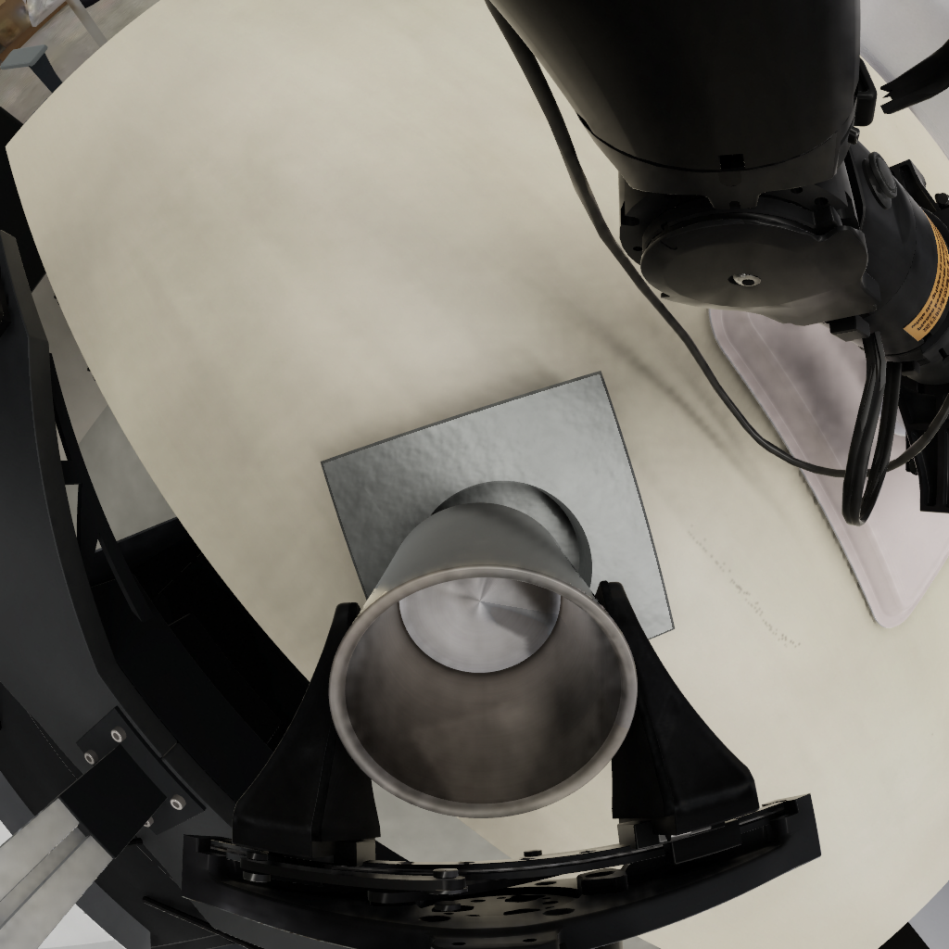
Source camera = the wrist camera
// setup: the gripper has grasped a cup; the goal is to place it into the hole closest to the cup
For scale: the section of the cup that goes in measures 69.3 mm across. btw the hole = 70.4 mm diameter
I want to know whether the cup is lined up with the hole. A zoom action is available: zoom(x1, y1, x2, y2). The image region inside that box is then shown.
zoom(250, 410, 680, 840)
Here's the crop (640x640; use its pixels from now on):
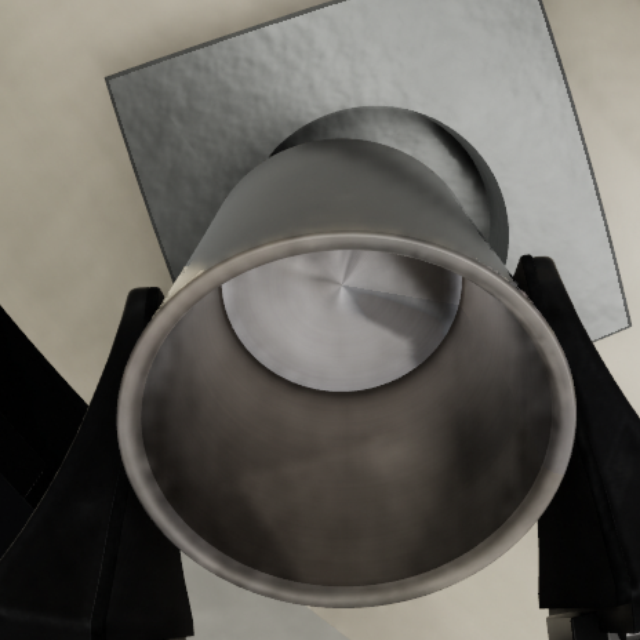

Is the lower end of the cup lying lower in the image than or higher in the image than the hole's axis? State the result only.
Lower

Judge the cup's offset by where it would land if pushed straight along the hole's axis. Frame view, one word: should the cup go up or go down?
up

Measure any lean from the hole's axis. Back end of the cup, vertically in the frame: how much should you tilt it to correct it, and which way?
5°, up

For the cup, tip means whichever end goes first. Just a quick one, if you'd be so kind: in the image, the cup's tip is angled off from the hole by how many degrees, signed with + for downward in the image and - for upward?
-5°

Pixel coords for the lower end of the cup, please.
[341, 274]

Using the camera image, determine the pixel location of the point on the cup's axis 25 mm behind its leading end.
[342, 312]

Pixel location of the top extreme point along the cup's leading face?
[341, 138]

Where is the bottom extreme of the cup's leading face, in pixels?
[341, 393]

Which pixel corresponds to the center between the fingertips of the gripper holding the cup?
[340, 299]

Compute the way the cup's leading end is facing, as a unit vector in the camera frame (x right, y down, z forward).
[0.00, -0.10, 1.00]

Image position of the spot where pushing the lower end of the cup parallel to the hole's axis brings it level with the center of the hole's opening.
[341, 269]

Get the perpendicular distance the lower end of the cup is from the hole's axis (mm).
11.2
